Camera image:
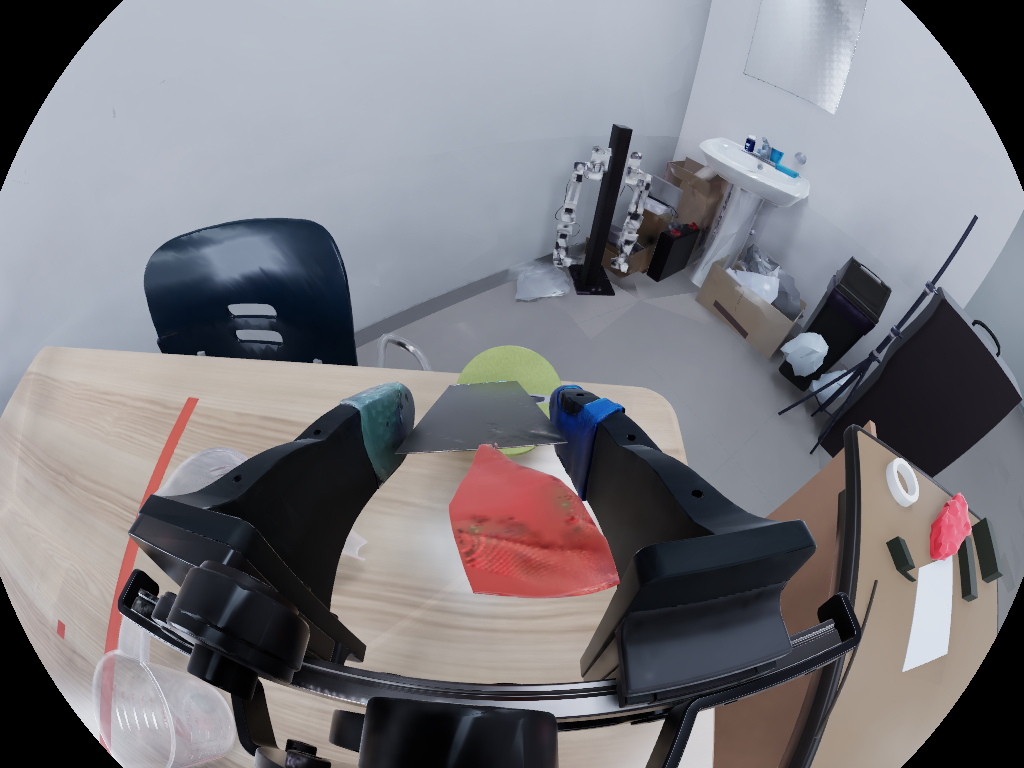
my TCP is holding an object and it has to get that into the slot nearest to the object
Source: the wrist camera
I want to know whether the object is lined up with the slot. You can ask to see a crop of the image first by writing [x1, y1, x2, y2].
[390, 280, 630, 520]
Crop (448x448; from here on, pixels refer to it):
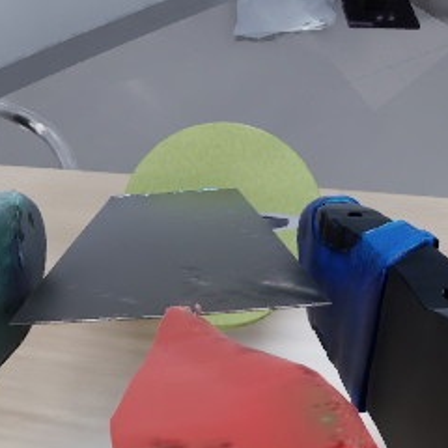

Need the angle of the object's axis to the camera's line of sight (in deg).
6

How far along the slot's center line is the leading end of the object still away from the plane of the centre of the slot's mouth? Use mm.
Unclear when looking along the axis: roughly 3 to 31 mm. A side view would help.

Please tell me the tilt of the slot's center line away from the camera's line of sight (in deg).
9

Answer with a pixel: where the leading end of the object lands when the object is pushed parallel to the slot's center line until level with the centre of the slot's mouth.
(173, 189)

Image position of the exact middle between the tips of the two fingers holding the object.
(173, 197)

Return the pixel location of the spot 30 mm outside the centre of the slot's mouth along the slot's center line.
(228, 238)

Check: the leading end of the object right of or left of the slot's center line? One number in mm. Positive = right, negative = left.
-18.0

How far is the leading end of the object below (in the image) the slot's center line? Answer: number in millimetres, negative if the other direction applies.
-13.9

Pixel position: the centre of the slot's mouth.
(222, 226)

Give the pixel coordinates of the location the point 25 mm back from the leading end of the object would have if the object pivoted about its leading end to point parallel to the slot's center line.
(173, 199)

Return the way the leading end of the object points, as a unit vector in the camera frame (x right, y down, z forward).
[-0.09, -0.10, 0.99]

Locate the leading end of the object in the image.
(173, 192)

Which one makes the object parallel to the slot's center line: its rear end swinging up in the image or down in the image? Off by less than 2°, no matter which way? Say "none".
none

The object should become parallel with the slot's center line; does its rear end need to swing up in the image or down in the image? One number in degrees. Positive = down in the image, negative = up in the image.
-1

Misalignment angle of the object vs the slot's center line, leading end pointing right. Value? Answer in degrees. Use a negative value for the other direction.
-1

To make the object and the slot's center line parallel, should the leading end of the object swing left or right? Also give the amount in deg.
1° right
